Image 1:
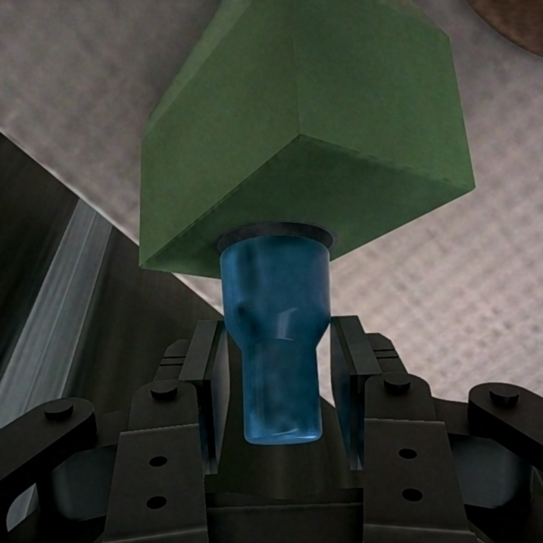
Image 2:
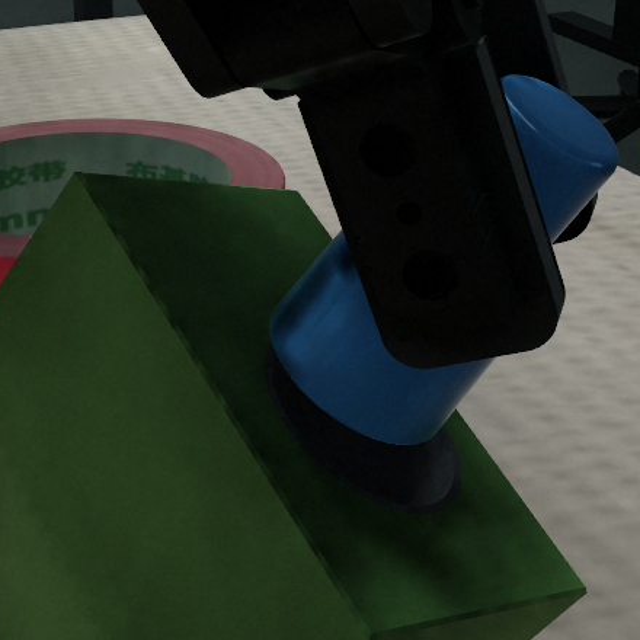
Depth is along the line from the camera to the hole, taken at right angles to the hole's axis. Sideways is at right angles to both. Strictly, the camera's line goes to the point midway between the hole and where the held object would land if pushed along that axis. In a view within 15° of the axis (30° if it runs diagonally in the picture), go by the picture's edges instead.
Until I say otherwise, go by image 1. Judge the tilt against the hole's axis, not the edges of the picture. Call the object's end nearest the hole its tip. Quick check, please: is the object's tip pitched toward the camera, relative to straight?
No

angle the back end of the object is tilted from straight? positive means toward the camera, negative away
+2°

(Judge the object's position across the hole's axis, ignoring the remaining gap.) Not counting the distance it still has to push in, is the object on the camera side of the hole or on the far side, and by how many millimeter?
On the camera side, 5.7 mm.

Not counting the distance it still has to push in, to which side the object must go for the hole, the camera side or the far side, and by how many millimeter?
To the far side, 5.7 mm.

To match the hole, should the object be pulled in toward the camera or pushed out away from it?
Pushed out
